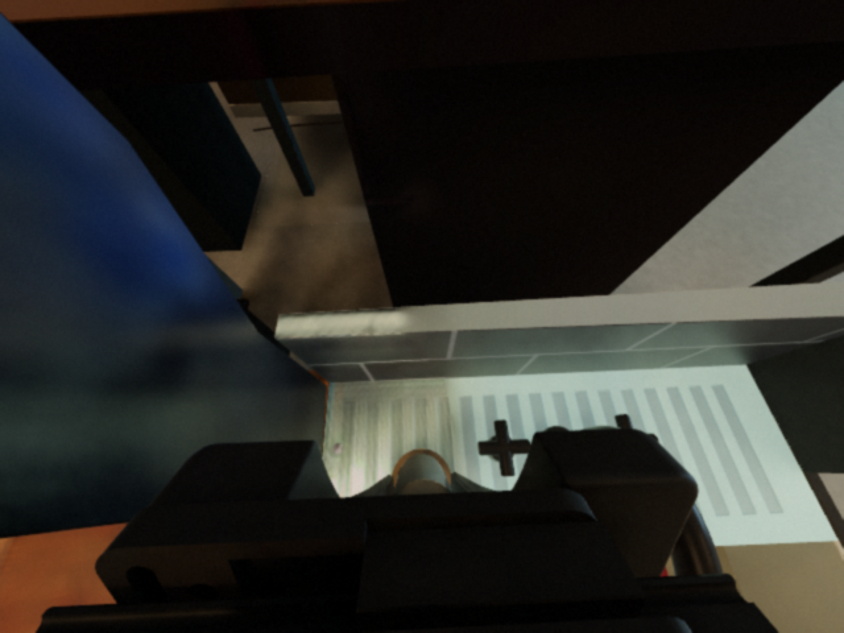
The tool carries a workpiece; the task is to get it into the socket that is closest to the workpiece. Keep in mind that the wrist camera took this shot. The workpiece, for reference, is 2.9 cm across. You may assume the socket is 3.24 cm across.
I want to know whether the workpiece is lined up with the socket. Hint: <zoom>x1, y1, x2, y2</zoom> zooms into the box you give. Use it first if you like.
<zoom>340, 430, 480, 570</zoom>
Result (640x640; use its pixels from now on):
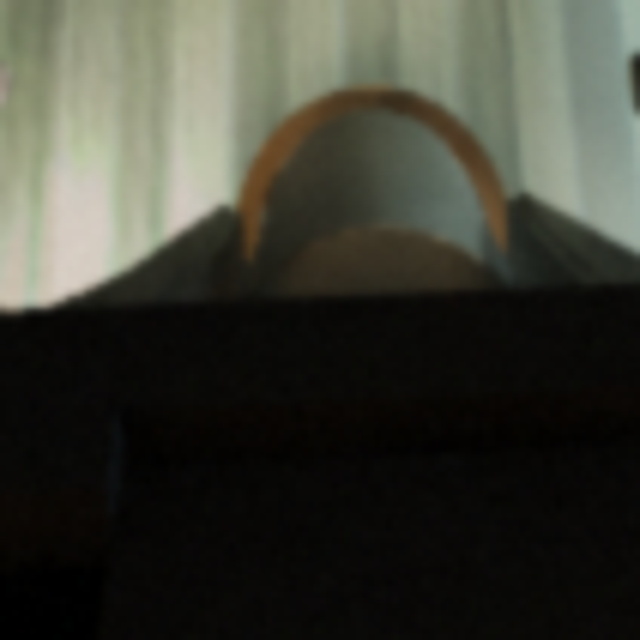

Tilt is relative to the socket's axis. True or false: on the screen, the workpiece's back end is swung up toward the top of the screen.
False

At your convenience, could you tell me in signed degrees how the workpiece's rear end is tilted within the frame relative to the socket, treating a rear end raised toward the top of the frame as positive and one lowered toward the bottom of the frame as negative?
-7°

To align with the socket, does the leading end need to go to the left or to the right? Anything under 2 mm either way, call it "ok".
ok

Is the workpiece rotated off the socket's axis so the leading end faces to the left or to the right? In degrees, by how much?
Left, 1 deg

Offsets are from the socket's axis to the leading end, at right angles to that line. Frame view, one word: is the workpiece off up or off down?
up

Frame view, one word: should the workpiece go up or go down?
down
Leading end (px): [371, 221]
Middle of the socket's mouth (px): [372, 239]
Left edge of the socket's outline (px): [257, 239]
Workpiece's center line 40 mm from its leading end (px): [375, 287]
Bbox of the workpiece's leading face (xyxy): [269, 109, 474, 339]
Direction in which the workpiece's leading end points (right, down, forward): [-0.01, 0.32, 0.95]
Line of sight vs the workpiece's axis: 10 deg
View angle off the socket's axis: 3 deg

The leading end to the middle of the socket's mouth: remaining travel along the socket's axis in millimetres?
Can't tell exactly from nearly end-on: roughly 0 to 11 mm. A look from the side would settle it.
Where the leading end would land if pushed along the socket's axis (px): [372, 220]
